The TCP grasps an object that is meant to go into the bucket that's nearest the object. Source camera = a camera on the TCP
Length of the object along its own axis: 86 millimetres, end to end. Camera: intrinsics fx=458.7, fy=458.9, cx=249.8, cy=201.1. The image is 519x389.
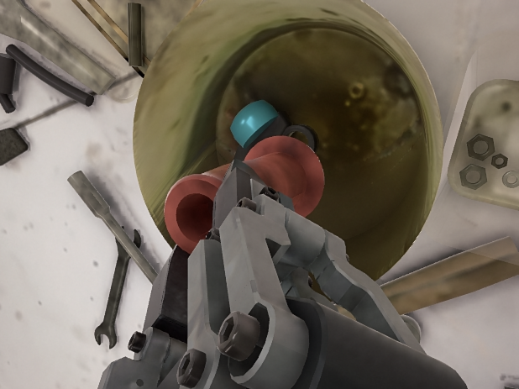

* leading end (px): (282, 179)
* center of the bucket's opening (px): (267, 155)
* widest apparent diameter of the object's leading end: 85 px
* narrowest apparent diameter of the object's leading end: 80 px
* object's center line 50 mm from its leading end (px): (242, 197)
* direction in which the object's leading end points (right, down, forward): [0.39, -0.19, 0.90]
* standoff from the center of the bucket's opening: 3 mm
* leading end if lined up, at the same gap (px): (264, 155)
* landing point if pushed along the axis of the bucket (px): (285, 178)
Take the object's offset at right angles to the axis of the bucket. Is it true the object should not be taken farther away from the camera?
No
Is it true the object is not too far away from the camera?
Yes
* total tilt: 1°
